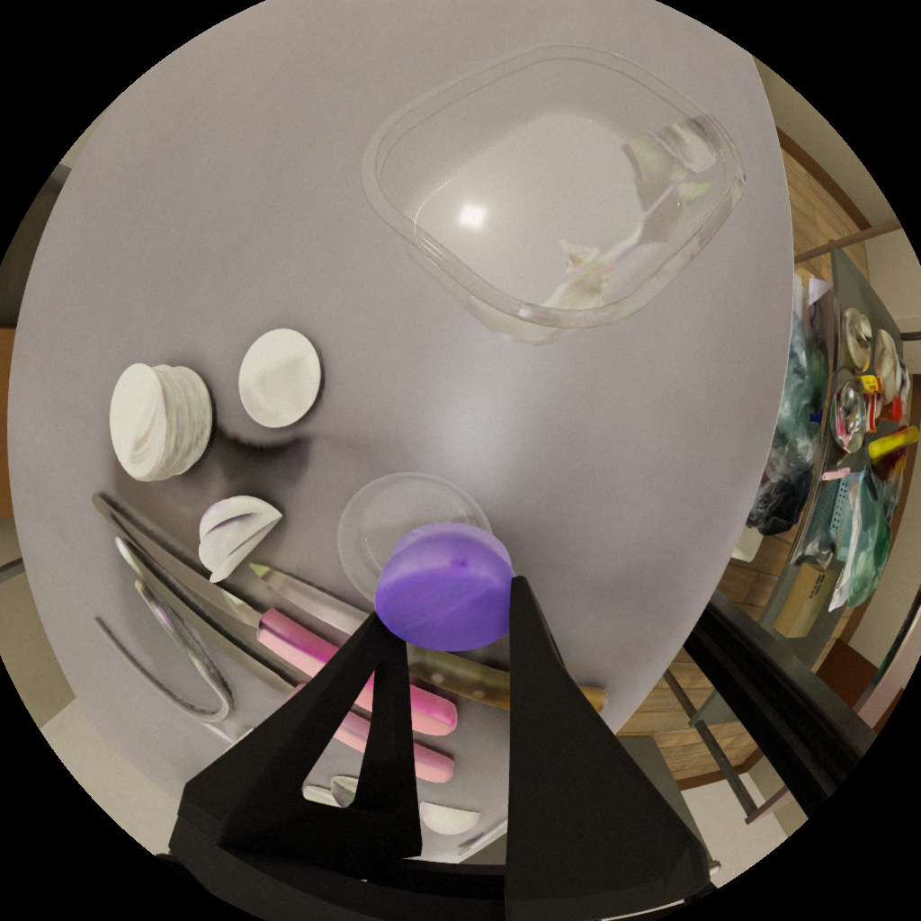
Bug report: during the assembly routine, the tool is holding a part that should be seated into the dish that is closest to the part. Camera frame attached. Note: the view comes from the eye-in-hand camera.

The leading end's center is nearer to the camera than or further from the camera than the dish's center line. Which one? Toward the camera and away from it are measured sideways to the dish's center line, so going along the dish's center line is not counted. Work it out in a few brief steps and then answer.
Leading end at (450, 569), dish at (413, 551)
Gap along the axis ≈ 20.3 mm
Pushed straight in, it lands at (453, 544)
Its miss has a component of 17.7 px nearer to the camera
Scale that way ≈ 2.46 px/mm
Offset = 17.7 / 2.46 = 7.2 mm
Final answer: nearer
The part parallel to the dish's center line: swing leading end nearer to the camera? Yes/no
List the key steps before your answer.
If it were straight, the part would be seen about 27° from end-on
It's seen about 46° from end-on
Its rear end leans 46 - 27 = 19° further from the camera, so its leading end points nearer to the camera
Final answer: no
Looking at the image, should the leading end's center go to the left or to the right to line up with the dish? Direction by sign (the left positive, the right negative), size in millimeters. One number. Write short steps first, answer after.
Leading end at (450, 569), dish at (413, 551)
Gap along the axis ≈ 20.3 mm
Pushed straight in, it lands at (453, 544)
Its miss has a component of 36.9 px to the right
Scale that way ≈ 2.73 px/mm
Offset = 36.9 / 2.73 = 13.5 mm
Final answer: 13.5
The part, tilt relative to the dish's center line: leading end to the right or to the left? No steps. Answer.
left
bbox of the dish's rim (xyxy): [341, 476, 489, 614]
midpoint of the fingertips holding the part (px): (452, 606)
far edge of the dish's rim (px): (398, 611)
